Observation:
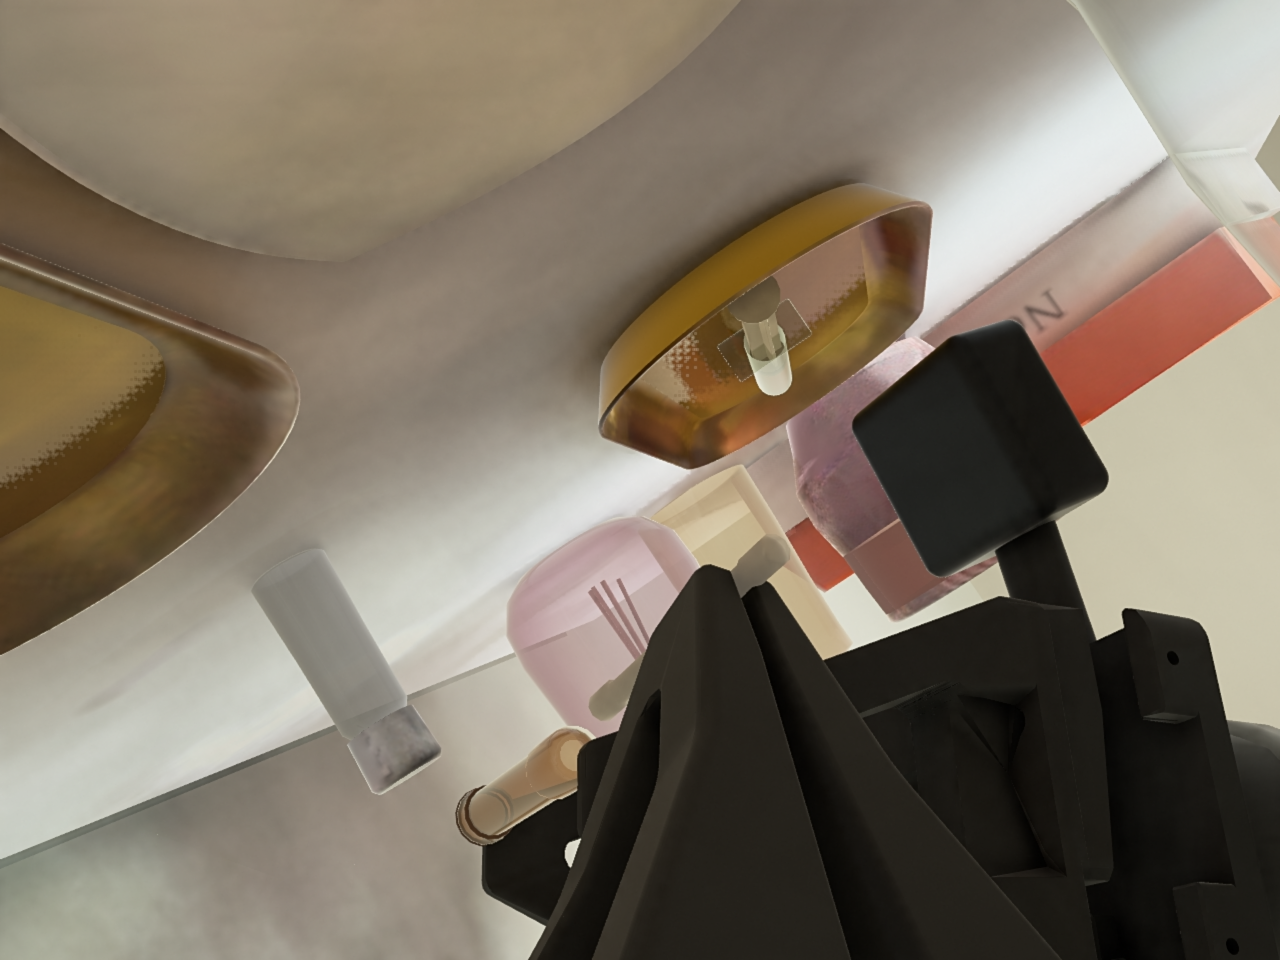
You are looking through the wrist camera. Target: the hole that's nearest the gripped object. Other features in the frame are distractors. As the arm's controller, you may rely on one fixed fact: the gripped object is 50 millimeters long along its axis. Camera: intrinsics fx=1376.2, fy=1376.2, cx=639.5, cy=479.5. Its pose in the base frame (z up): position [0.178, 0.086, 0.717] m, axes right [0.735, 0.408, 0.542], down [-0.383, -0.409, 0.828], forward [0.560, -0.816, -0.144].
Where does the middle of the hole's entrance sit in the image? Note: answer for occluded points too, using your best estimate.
[574, 755]
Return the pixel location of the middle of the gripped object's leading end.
[602, 706]
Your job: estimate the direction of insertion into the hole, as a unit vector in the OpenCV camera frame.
[-0.38, 0.45, 0.81]
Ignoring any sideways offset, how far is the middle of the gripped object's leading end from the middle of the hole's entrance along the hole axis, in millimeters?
24.6 mm
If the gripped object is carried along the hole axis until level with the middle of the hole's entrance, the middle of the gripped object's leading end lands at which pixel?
[543, 760]
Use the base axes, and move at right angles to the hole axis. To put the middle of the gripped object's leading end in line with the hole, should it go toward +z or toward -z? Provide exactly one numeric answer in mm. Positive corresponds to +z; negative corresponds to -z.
+1.9
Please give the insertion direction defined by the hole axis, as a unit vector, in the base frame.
[0.00, -1.00, 0.06]
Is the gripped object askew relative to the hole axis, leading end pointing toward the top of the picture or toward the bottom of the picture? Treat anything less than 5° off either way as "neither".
neither
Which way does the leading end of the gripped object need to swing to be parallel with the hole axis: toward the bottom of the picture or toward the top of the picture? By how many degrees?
0°
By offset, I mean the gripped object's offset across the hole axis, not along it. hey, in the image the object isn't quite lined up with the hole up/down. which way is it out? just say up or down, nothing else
down
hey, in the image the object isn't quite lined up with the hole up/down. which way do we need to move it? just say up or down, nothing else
up
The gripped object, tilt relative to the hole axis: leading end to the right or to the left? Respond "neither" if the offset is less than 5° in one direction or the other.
neither
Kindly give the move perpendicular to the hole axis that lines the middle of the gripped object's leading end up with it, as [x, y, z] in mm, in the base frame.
[4.7, 0.1, 1.9]
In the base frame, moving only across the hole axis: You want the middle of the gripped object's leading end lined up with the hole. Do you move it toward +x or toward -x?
+x
